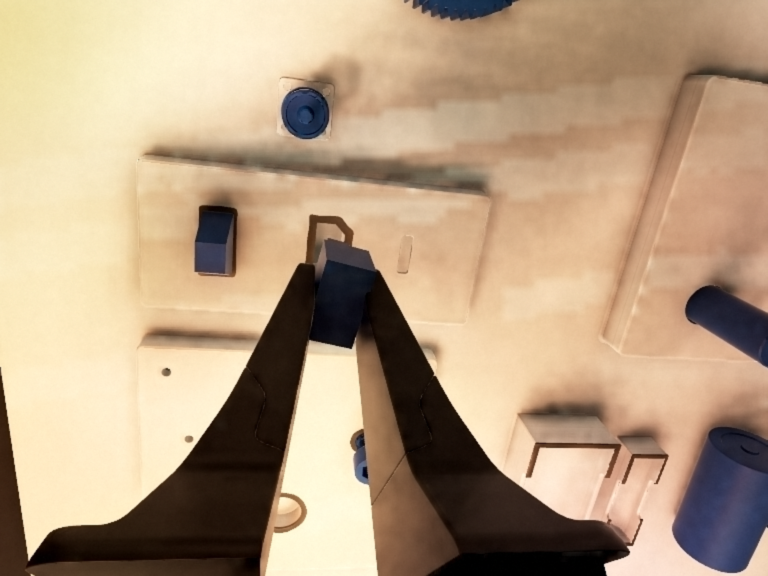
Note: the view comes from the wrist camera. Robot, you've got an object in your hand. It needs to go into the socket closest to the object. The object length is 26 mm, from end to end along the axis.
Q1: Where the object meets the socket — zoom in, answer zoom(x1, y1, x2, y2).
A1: zoom(260, 160, 450, 350)
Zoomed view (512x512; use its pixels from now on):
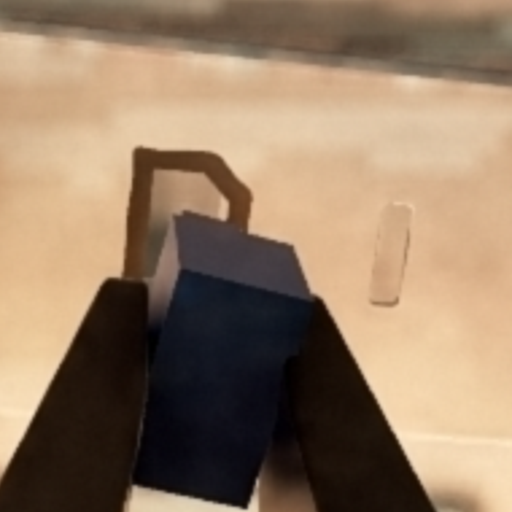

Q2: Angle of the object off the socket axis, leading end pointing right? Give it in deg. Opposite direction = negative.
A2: +0.1

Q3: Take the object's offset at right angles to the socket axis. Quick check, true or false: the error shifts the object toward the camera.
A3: True

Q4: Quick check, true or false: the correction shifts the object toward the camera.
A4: False
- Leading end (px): [198, 291]
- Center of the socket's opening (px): [186, 241]
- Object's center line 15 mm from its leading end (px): [207, 345]
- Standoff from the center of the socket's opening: 34.4 mm
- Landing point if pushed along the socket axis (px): [182, 200]
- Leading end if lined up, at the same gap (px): [202, 340]
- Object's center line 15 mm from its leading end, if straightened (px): [207, 345]
